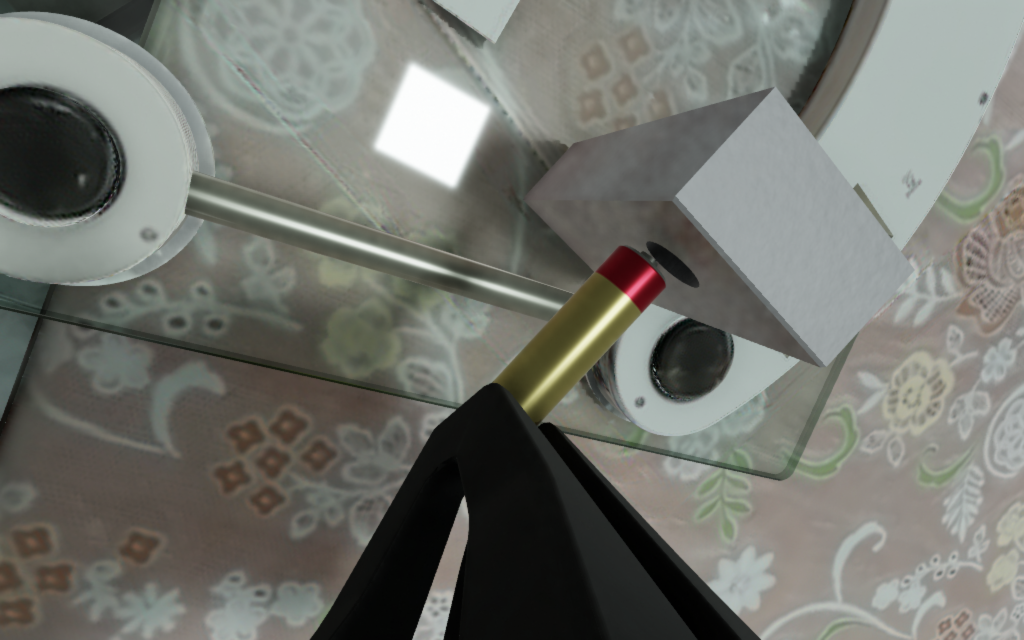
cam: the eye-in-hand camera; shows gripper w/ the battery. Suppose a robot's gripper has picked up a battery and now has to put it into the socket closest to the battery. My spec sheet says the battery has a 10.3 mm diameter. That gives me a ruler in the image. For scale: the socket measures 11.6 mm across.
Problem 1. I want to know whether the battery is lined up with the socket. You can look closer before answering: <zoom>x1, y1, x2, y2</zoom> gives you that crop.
<zoom>490, 160, 760, 430</zoom>
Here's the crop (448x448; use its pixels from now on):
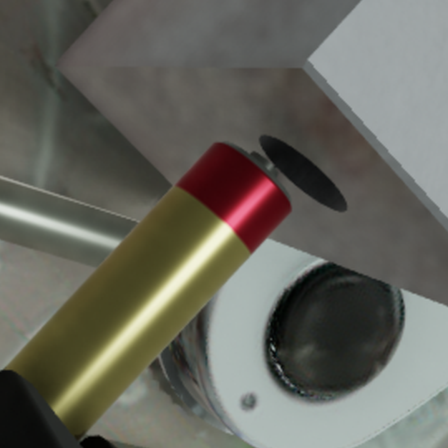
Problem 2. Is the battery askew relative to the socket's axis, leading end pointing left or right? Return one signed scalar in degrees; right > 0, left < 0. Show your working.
Leading end at (265, 163)
30 mm back along its center line: (58, 385)
If it were straight, that would be at (59, 387)
The difference has a component of 1.9 px left
At about 10.17 px/mm, that's 1.9 / 10.17 = 0.2 mm
Its back end leans asin(0.2 / 30) = 0° that way
Answer: 0
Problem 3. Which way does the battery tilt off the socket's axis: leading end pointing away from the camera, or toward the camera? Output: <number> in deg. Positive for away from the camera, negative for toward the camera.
-1
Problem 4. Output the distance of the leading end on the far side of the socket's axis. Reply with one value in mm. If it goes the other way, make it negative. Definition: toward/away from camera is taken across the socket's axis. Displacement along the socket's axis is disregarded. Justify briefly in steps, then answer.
Leading end at (265, 163), socket at (302, 173)
Gap along the axis ≈ 2.8 mm
Pushed straight in, it lands at (284, 142)
Its miss has a component of 11.8 px toward the camera
Scale that way ≈ 2.54 px/mm
Offset = 11.8 / 2.54 = 4.6 mm
Answer: -4.6
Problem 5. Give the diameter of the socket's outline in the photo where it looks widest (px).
113 px
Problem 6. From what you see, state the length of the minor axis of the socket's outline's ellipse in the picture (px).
28 px
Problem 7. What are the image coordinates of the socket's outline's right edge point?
(345, 211)
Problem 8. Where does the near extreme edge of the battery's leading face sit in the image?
(271, 154)
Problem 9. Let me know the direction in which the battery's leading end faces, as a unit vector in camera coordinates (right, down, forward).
[0.68, -0.73, -0.01]
